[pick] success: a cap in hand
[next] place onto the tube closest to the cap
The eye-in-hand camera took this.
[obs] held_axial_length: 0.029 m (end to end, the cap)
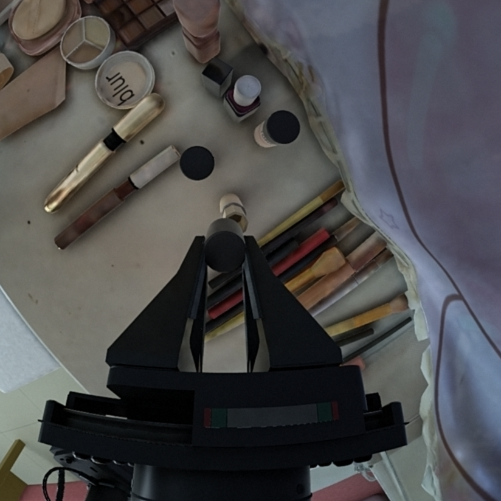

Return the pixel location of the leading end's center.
(224, 235)
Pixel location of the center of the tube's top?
(235, 223)
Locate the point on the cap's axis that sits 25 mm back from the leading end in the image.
(224, 250)
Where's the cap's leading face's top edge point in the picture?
(224, 217)
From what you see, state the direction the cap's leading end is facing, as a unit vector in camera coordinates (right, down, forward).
[0.07, -0.24, 0.97]
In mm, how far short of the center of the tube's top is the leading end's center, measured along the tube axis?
Hard to tell from nearly end-on: probably 4 to 22 mm. A side view would settle it.
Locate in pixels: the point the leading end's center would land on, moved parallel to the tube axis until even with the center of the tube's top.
(224, 227)
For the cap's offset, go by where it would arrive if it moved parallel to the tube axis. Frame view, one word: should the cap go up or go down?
up
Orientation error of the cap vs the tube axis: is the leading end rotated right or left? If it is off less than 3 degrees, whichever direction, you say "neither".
neither
